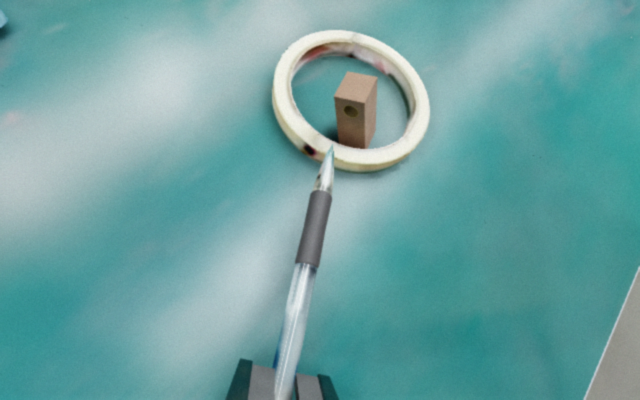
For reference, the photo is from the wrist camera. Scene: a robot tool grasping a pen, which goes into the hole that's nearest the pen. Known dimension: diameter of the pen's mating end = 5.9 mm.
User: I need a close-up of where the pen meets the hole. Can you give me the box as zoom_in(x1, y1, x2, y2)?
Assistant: zoom_in(290, 90, 410, 210)
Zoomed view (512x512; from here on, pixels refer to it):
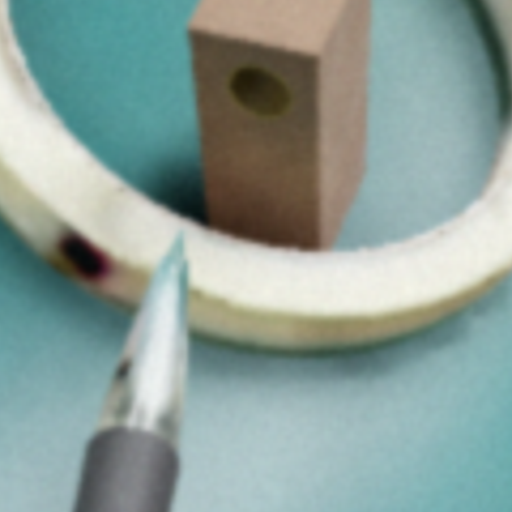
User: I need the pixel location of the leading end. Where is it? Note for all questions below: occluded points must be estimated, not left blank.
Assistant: [180, 231]
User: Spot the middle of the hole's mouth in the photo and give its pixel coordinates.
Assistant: [259, 92]
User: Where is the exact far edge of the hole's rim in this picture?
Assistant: [249, 111]
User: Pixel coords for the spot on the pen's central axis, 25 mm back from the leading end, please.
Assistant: [137, 437]
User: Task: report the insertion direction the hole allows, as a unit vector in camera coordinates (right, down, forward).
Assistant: [0.40, -0.81, 0.42]
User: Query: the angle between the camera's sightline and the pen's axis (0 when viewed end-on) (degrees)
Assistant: 55.3°
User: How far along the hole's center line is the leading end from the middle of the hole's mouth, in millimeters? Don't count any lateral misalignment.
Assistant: 23.8 mm
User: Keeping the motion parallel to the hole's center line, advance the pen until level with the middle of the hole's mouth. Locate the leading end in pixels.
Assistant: [261, 75]
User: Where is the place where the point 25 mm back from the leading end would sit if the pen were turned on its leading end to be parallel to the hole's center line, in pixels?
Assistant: [84, 419]
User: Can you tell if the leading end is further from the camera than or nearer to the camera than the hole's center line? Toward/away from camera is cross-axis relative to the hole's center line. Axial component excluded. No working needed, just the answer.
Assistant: Nearer
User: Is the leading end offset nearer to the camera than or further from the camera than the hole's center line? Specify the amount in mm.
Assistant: Nearer, 2.5 mm
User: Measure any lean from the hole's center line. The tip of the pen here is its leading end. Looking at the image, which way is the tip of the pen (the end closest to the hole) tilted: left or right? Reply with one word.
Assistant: left
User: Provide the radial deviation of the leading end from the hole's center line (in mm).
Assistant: 2.6 mm
